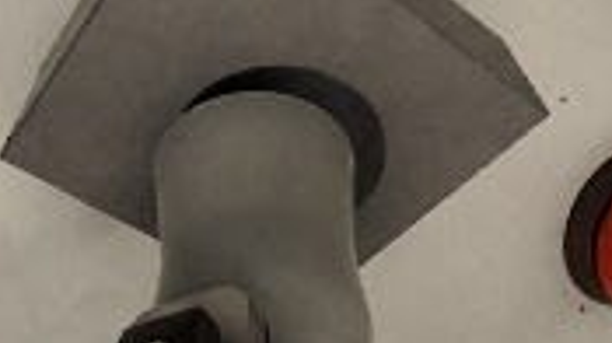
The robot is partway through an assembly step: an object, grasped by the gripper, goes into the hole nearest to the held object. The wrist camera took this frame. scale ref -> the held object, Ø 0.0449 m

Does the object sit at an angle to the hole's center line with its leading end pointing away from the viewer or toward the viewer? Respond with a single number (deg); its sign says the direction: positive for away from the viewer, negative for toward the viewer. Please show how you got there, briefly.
Leading end at (254, 173)
30 mm back along its center line: (258, 278)
If it were straight, that would be at (254, 271)
The difference has a component of 7.6 px away from the viewer
At about 3.62 px/mm, that's 7.6 / 3.62 = 2.1 mm
Its rear end leans asin(2.1 / 30) = 4° that way, so its leading end points toward the viewer
Answer: -4
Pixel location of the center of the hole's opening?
(276, 160)
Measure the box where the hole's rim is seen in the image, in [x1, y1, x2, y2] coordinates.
[168, 66, 386, 238]
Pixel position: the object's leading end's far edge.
(256, 239)
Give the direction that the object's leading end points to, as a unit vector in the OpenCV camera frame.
[0.01, -0.66, 0.75]
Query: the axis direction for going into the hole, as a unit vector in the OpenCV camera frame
[0.04, -0.61, 0.79]
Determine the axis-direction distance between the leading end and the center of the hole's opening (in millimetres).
2.3 mm
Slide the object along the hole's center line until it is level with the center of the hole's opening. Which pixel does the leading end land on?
(254, 166)
